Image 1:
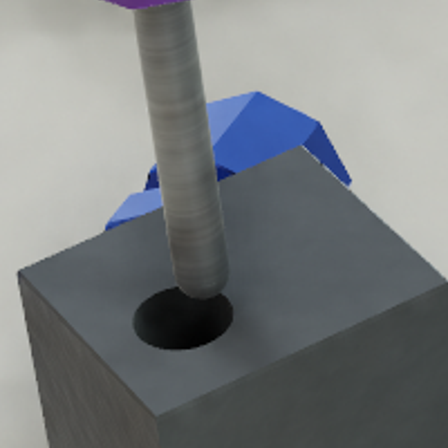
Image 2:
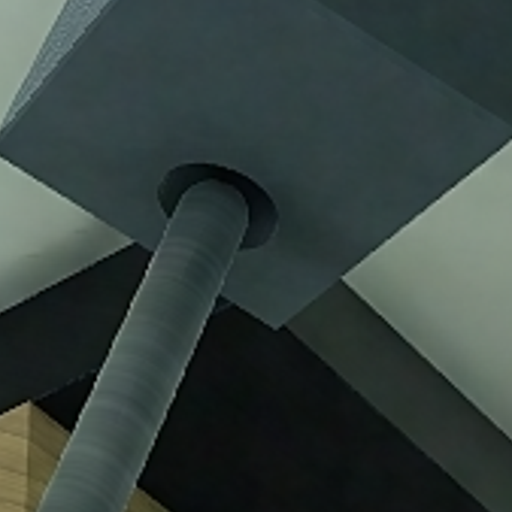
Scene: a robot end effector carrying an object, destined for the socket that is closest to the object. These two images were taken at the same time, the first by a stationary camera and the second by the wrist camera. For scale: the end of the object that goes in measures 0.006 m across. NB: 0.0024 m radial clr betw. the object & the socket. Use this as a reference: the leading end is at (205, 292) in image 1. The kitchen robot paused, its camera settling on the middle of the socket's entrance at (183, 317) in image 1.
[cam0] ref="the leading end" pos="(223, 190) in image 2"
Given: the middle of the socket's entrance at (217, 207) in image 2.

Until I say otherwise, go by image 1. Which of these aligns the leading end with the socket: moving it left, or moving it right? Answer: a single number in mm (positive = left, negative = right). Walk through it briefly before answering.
Leading end at (205, 292), socket at (183, 317)
Gap along the axis ≈ 1.0 mm
Pushed straight in, it lands at (206, 300)
Its miss has a component of 25.7 px right
Scale that way ≈ 9.48 px/mm
Offset = 25.7 / 9.48 = 2.7 mm
=> 2.7
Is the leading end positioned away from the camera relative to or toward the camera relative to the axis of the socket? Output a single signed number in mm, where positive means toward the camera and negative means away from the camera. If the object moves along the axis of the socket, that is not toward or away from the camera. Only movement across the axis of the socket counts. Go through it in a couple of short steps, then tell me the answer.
Image 1: leading end at (205, 292), socket at (183, 317)
Image 2: leading end at (223, 190), socket at (217, 207)
Let g be the gap along the axis, d the offset away from image 1's camera, and s the offset to the right in image 1
s ≈ 2.7 mm
In image 1 it looks 2.2 mm out along the axis: 0.78 g + 0.63 d = 2.2
In image 2 it looks -1.5 mm out along the axis: 0.78 g - 0.4 d - 0.48 s = -1.5
Solving: g = 0.9 mm, d = 2.3 mm
=> -2.3
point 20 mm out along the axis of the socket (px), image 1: (159, 166)
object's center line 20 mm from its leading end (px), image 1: (182, 140)
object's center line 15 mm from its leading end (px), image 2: (164, 323)
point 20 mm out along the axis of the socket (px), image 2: (140, 385)
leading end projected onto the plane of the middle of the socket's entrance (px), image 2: (227, 182)
